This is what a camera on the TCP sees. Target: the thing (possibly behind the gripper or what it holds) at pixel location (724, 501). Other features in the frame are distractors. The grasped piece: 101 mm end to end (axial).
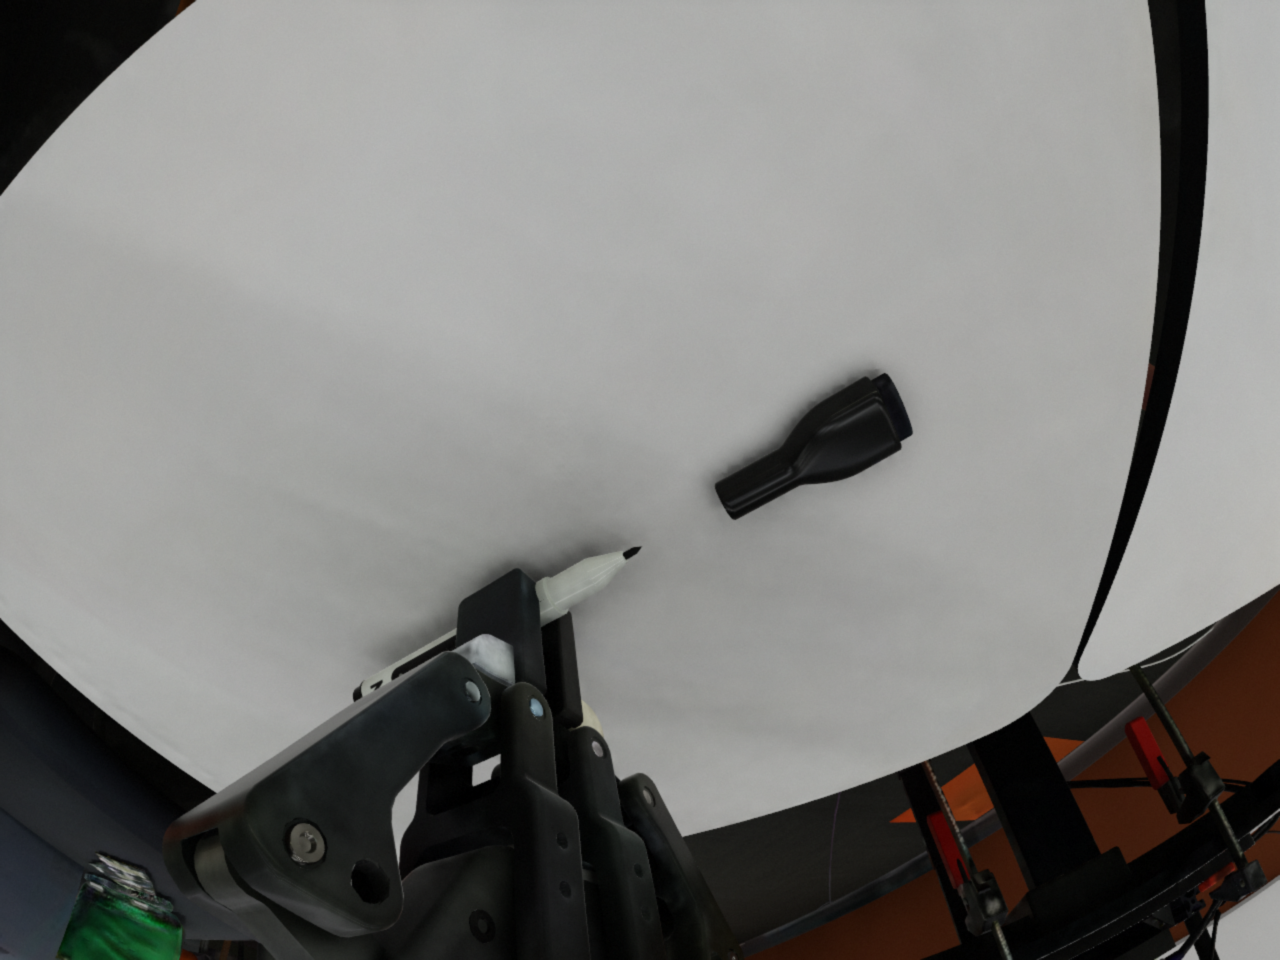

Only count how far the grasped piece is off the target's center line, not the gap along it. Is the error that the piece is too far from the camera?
No
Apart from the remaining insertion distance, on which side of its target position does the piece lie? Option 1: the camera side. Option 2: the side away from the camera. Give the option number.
1
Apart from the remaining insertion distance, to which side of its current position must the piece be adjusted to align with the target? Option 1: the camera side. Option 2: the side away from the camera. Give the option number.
2
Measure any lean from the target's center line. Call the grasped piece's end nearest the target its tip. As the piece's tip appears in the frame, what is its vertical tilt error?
Tip tilted up
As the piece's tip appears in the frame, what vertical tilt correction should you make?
Tip tilted down
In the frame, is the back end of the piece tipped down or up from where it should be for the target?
down
